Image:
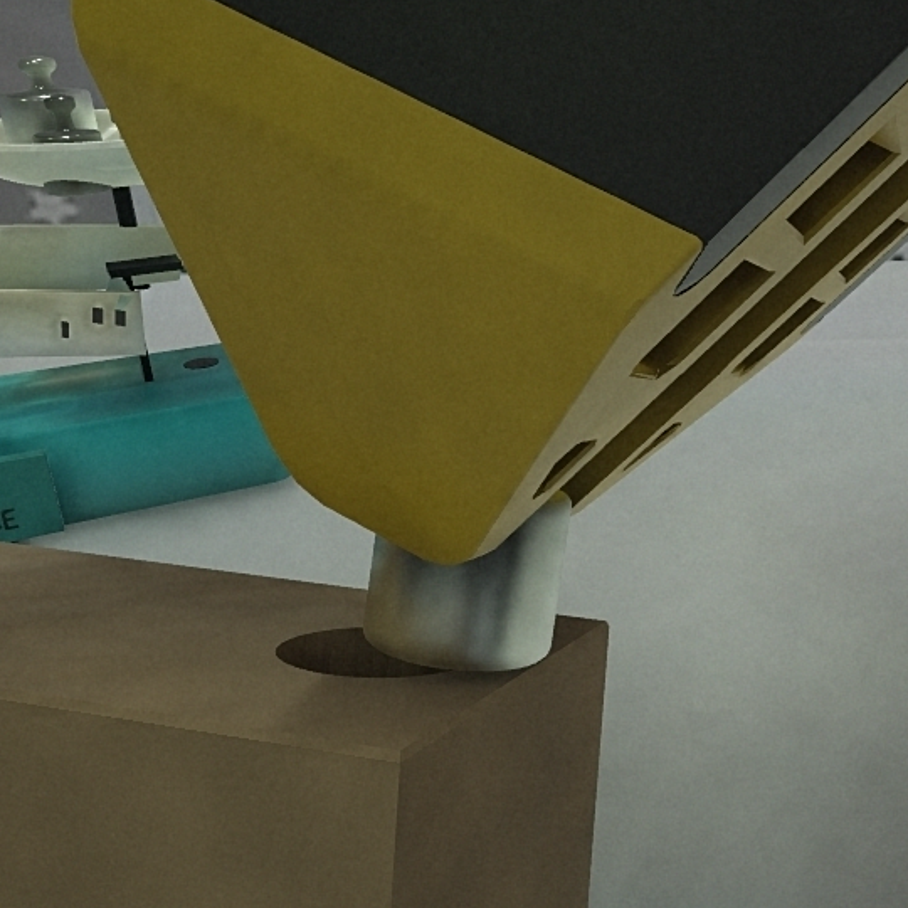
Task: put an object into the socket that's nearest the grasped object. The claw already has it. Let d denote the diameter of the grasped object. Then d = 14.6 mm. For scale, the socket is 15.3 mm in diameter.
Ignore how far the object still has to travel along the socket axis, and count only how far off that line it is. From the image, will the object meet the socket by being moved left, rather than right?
Yes
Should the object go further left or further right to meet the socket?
left
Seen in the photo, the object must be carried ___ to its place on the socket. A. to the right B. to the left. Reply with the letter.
B
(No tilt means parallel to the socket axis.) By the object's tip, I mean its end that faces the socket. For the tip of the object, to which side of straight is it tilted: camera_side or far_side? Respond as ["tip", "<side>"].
["tip", "far_side"]
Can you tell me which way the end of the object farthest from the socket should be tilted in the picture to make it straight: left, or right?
Left
